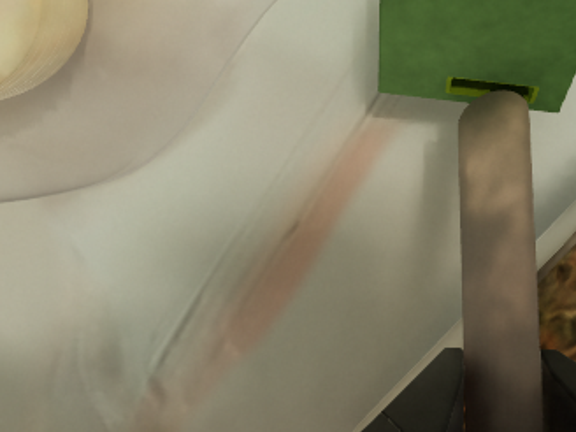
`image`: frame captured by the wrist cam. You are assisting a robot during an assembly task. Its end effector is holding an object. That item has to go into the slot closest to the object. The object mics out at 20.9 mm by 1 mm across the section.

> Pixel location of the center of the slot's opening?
(491, 90)
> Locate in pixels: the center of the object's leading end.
(491, 92)
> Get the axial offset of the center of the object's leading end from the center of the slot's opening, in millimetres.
5.4 mm
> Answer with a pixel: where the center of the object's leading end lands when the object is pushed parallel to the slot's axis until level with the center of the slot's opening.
(491, 80)
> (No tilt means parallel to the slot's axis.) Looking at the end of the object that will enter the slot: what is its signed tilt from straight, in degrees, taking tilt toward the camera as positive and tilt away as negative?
1.9°
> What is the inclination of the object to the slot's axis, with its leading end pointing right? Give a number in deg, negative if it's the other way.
-0.5
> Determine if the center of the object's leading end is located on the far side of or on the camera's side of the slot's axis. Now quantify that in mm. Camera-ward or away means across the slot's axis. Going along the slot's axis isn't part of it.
Camera's side, 3.7 mm
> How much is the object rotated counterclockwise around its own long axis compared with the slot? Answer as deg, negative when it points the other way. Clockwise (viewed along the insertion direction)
+28.0
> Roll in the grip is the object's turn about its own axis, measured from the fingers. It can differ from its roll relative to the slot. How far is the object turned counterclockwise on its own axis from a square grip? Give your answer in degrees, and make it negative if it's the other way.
+20.3
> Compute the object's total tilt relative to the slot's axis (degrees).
2.0°
